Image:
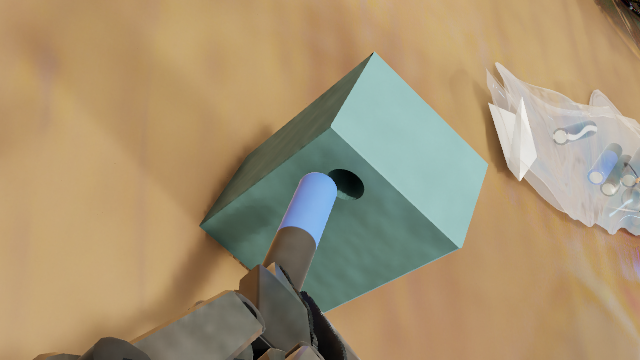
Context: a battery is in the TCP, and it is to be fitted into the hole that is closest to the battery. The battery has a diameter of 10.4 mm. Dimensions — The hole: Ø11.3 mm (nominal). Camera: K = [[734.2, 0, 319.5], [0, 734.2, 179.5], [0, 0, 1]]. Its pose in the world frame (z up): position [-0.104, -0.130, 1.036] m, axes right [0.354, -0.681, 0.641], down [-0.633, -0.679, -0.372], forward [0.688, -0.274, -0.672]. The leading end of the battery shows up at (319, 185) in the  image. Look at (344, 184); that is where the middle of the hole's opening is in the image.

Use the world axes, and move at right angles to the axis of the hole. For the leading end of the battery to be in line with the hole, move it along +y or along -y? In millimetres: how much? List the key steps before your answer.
Move right ≈ 6.0 mm, along [0.00, -0.92, 0.40]
Move to the far side ≈ 3.4 mm, along [0.00, -0.40, -0.92]
y: 6.0 × -0.92 + 3.4 × -0.4 = -6.9 mm
Answer: -y, 6.9 mm
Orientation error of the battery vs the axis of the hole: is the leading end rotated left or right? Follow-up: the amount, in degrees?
Left, 4 deg
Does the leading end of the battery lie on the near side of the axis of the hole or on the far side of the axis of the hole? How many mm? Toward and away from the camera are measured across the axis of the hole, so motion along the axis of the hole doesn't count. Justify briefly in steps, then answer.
Leading end at (319, 185), hole at (344, 184)
Gap along the axis ≈ 7.9 mm
Pushed straight in, it lands at (329, 166)
Its miss has a component of 8.7 px to the near side
Scale that way ≈ 2.55 px/mm
Offset = 8.7 / 2.55 = 3.4 mm
Answer: Near side, 3.4 mm
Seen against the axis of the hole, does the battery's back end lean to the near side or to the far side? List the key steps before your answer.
Leading end at (319, 185)
30 mm back along its center line: (288, 258)
If it were straight, that would be at (274, 265)
The difference has a component of 11.8 px to the near side
At about 2.54 px/mm, that's 11.8 / 2.54 = 4.6 mm
Its back end leans asin(4.6 / 30) = 9° that way, so its leading end points to the far side
Answer: Near side
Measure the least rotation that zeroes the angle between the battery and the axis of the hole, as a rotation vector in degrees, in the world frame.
[0, -10, 0]
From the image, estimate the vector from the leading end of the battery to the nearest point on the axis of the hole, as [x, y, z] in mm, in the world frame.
[0.0, -6.9, -0.7]
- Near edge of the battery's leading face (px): (326, 171)
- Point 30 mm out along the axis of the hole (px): (304, 261)
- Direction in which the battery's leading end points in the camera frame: [0.24, -0.56, 0.79]
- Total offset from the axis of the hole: 6.9 mm
